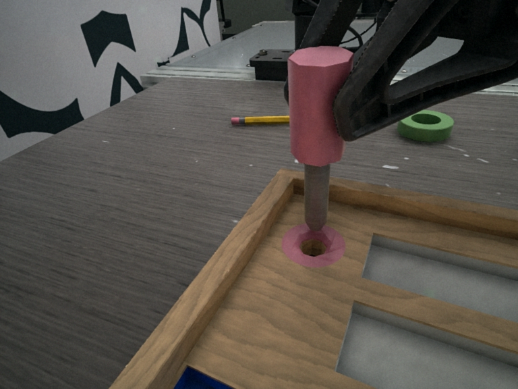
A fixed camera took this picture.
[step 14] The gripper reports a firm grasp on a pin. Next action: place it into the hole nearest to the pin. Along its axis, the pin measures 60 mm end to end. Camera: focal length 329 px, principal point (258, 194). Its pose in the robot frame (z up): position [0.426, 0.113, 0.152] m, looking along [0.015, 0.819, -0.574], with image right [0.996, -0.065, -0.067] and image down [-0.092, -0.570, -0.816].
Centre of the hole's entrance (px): (313, 243)
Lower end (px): (315, 226)
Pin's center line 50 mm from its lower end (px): (319, 94)
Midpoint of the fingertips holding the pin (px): (311, 118)
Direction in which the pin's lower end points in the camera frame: [0.09, 0.76, 0.64]
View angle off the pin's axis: 44°
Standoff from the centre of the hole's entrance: 1.8 mm
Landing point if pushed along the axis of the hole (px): (315, 230)
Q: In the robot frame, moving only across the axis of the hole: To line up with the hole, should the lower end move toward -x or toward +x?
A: -x
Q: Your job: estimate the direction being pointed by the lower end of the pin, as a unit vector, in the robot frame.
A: [0.03, 0.08, -1.00]
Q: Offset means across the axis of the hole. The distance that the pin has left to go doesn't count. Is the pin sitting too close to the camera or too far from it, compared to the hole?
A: Too far
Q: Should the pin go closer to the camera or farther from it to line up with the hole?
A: Closer
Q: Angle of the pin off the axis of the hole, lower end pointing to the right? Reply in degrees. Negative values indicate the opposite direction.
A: 0
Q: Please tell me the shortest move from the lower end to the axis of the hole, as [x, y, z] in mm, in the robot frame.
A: [-2.2, -6.6, 0.0]
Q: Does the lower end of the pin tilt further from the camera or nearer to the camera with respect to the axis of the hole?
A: Further
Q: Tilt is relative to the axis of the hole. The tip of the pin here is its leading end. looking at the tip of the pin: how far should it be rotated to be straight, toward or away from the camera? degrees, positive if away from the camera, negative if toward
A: -5°
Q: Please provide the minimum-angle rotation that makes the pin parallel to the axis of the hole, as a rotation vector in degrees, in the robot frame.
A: [-5, 2, 0]
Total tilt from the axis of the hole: 5°
